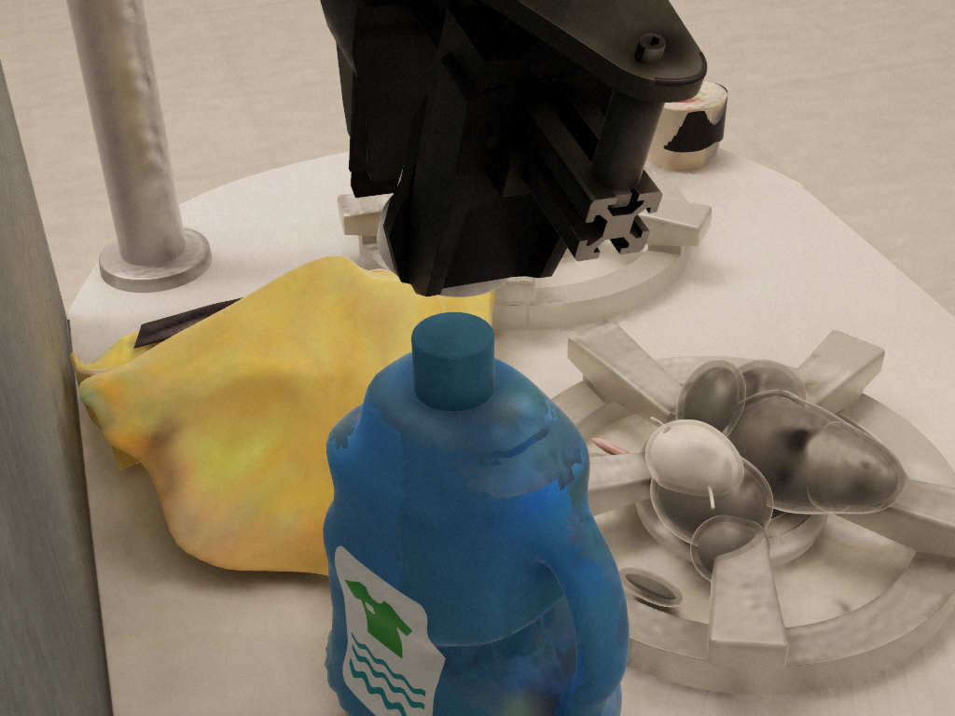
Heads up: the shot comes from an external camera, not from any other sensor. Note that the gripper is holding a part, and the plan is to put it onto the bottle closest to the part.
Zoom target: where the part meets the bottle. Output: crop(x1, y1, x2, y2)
crop(320, 170, 570, 420)
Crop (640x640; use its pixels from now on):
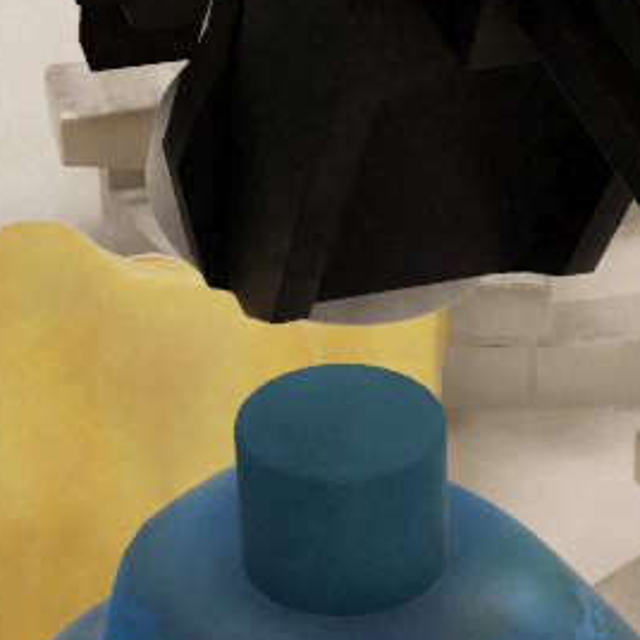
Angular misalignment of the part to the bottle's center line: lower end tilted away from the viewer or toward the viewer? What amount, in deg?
Away, 11 degrees
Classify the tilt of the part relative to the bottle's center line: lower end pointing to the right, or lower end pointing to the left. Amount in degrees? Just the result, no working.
Left, 12 degrees
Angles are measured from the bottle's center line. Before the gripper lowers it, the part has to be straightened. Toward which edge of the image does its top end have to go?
Left
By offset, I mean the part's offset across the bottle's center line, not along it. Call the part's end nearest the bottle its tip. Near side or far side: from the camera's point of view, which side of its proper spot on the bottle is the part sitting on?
Near side
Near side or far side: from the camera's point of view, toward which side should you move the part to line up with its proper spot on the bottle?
Far side
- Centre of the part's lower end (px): (324, 203)
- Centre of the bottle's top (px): (340, 417)
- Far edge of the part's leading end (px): (327, 88)
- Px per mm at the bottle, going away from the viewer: 7.7
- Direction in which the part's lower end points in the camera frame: [-0.19, 0.68, 0.71]
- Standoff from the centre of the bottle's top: 18 mm
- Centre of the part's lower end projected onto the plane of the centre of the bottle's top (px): (333, 423)
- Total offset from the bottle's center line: 1 mm
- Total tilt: 16 degrees
